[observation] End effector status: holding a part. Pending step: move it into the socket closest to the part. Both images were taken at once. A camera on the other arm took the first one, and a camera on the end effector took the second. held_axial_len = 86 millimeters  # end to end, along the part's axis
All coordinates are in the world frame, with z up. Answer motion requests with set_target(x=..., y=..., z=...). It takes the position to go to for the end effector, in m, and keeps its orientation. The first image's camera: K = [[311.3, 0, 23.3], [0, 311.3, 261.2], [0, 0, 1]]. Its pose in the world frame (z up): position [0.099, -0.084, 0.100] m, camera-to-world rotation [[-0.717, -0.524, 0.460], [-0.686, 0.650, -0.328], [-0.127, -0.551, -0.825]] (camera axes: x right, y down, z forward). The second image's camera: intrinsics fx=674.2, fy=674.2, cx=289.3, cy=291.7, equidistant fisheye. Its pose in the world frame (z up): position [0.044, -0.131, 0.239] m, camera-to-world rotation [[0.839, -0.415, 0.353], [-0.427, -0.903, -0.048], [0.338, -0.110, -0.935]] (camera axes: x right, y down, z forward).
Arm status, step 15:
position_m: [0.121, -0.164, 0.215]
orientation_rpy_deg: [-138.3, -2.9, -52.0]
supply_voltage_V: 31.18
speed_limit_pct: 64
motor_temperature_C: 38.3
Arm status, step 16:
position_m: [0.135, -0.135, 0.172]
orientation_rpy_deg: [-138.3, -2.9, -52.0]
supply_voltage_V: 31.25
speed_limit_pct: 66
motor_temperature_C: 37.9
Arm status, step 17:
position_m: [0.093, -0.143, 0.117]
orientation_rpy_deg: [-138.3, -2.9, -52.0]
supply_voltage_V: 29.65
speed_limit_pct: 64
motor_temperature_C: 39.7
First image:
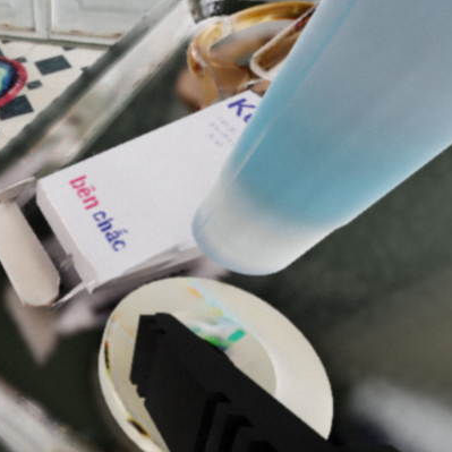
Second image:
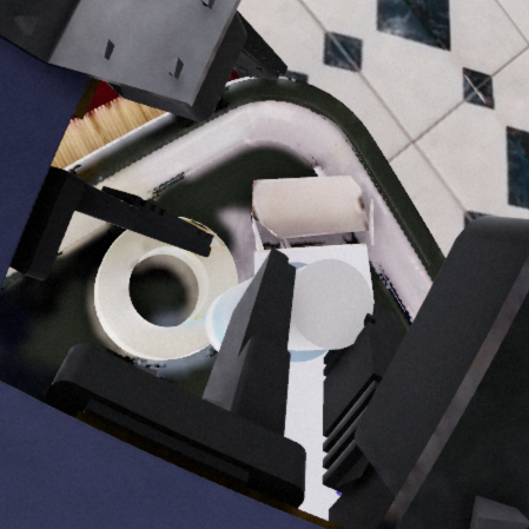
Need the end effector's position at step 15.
[0.121, -0.164, 0.215]
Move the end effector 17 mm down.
set_target(x=0.093, y=-0.143, z=0.100)
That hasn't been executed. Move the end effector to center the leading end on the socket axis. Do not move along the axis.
set_target(x=0.083, y=-0.123, z=0.117)
